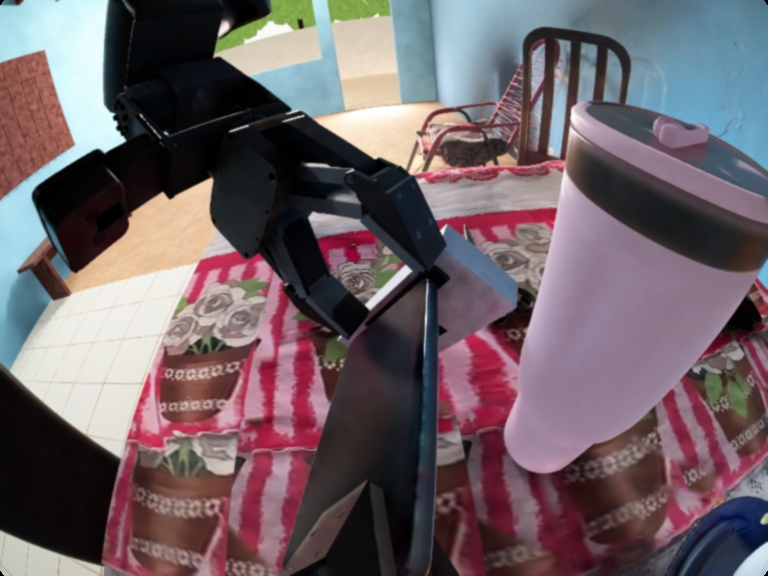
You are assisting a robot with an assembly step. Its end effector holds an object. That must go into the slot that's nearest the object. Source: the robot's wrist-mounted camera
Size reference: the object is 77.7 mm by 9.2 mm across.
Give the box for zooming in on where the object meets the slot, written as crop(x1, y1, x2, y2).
crop(180, 190, 500, 510)
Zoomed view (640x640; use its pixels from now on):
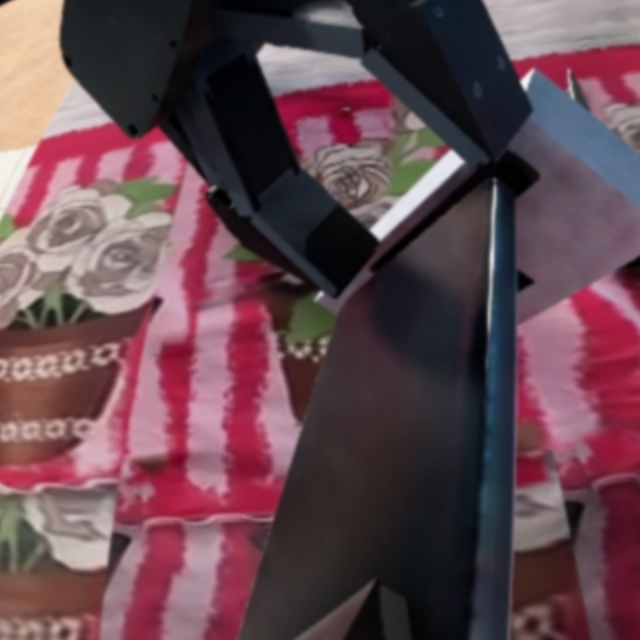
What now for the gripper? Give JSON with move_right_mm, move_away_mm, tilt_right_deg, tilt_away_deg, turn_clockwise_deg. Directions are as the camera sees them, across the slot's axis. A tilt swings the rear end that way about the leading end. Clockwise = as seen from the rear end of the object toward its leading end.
{"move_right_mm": 4.5, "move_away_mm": 2.0, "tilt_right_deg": -8, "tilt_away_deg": 17, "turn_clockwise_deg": -7}
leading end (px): x=421, y=247
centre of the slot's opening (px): x=444, y=230
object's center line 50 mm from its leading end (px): x=400, y=356
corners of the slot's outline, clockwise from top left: x=371, y=266, x=499, y=153, x=537, y=182, x=402, y=287
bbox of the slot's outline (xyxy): [371, 153, 537, 287]
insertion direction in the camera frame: [0.34, -0.67, 0.66]
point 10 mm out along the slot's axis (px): x=435, y=251
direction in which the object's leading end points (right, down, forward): [0.13, -0.51, 0.85]
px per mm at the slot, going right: 2.9
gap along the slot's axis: 12.5 mm
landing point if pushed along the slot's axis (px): x=433, y=221
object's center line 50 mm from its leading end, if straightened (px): x=362, y=374
